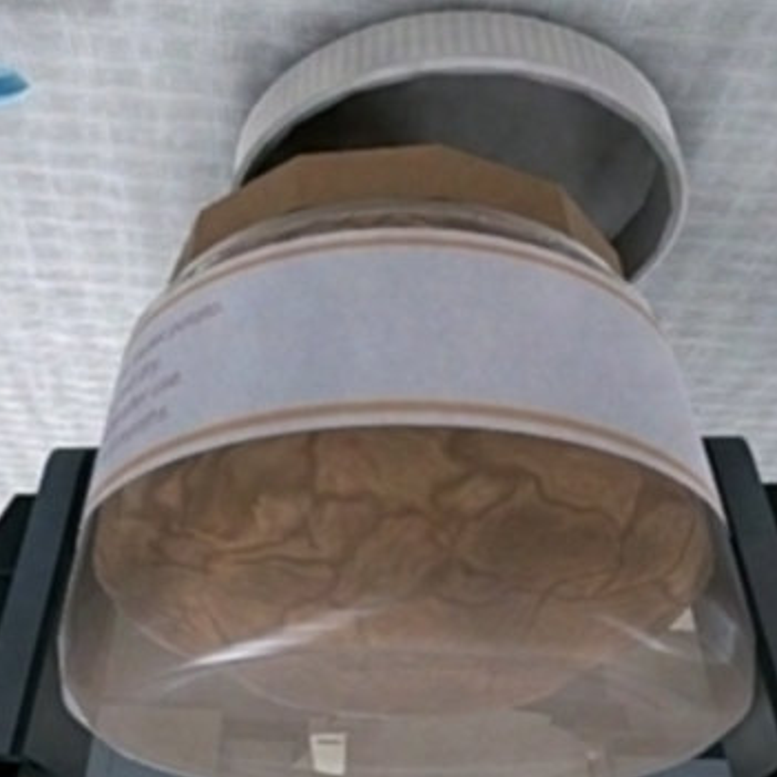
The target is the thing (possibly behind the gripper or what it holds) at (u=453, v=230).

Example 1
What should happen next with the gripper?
Swing the held part's back end 2.6° further from the camera, pivoting on its leading end. Move the held part 11.5 mm to the right and 1.0 mm further from the camera. Then slide it straight in.
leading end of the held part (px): (392, 304)
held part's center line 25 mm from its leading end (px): (394, 440)
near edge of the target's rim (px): (453, 71)
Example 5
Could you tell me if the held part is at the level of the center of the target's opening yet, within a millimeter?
no
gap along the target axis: 16.5 mm
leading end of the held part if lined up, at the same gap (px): (459, 306)
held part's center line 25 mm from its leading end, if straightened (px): (393, 444)
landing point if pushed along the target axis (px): (391, 229)
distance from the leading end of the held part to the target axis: 11.5 mm
